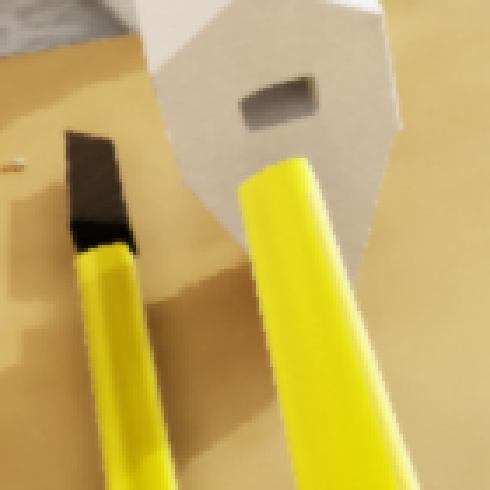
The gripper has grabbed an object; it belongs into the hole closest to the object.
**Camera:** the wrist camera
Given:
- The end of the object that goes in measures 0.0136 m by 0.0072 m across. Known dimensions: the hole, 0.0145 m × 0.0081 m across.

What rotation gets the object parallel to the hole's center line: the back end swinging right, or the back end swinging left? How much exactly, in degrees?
1° right
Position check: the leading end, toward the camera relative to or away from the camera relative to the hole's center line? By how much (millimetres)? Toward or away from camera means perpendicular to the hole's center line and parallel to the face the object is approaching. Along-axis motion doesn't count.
1.0 mm away
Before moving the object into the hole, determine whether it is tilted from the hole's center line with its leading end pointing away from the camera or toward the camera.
away
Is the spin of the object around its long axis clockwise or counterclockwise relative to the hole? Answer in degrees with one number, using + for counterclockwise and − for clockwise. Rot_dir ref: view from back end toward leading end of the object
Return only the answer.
13
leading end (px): (275, 184)
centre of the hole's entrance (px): (279, 103)
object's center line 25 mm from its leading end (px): (293, 253)
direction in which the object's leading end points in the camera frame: [-0.12, -0.60, 0.79]
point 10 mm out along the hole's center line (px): (289, 132)
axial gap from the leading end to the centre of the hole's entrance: 22.3 mm
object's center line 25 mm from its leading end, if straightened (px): (301, 271)
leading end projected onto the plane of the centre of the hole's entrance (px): (256, 116)
